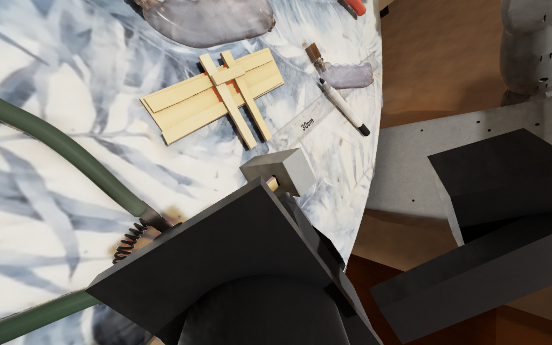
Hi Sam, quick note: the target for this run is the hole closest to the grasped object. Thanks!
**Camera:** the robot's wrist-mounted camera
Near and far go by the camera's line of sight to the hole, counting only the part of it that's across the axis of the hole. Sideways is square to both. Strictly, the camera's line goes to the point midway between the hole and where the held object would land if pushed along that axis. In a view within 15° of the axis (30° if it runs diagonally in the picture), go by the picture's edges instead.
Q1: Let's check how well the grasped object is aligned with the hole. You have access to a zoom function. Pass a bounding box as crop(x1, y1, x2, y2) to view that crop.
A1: crop(220, 120, 320, 220)
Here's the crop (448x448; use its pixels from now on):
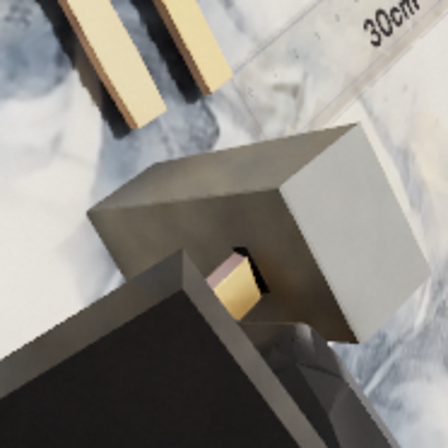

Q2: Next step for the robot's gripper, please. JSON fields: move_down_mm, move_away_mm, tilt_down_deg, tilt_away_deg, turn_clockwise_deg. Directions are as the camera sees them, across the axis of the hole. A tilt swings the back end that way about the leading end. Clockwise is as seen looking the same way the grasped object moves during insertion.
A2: {"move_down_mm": -0.3, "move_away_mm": 0.1, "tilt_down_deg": -4, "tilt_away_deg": -8, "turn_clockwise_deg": -17}
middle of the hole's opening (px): x=251, y=270
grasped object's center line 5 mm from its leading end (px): x=233, y=291
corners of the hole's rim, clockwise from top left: x=231, y=247, x=246, y=246, x=271, y=294, x=257, y=293
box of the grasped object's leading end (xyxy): [234, 252, 266, 295]
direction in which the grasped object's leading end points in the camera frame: [0.67, -0.63, 0.40]
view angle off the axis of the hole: 60.1°
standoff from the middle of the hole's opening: 0.8 mm
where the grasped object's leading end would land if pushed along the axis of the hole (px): x=253, y=271
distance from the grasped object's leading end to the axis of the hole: 0.4 mm
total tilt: 8.7°
